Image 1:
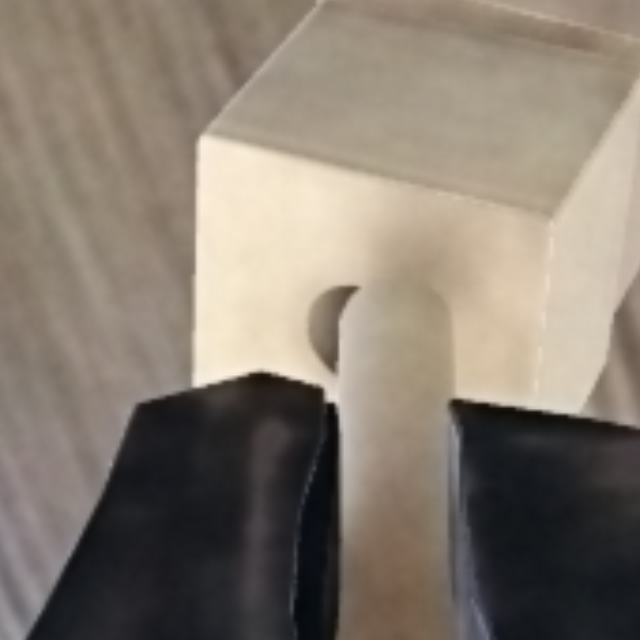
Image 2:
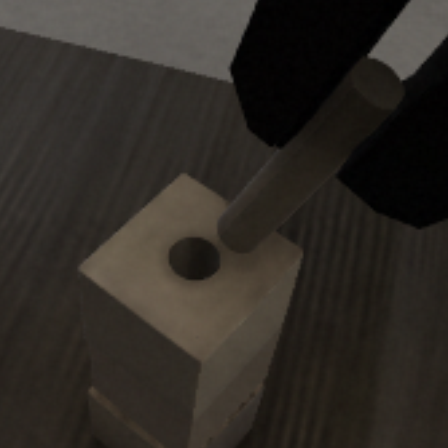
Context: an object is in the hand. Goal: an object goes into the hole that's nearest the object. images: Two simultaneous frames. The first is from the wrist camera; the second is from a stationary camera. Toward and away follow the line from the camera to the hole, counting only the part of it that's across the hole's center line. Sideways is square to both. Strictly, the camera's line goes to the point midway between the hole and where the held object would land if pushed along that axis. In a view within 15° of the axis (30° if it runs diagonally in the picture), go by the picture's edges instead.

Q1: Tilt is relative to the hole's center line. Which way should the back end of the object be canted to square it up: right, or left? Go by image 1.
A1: It should be canted left.

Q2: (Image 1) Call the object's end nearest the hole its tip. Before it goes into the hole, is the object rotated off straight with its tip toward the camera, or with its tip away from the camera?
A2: It's rotated with its tip away from the camera.

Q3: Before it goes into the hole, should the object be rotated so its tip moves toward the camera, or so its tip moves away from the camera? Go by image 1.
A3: It should be rotated so its tip moves toward the camera.

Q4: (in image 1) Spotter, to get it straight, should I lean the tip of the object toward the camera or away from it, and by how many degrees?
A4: Toward the camera, 11.7°

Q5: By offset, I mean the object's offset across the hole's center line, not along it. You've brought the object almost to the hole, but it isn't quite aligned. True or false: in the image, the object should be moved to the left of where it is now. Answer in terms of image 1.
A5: True

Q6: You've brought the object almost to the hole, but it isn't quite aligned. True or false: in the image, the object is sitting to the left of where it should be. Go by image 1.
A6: False

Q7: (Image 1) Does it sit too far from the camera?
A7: No.
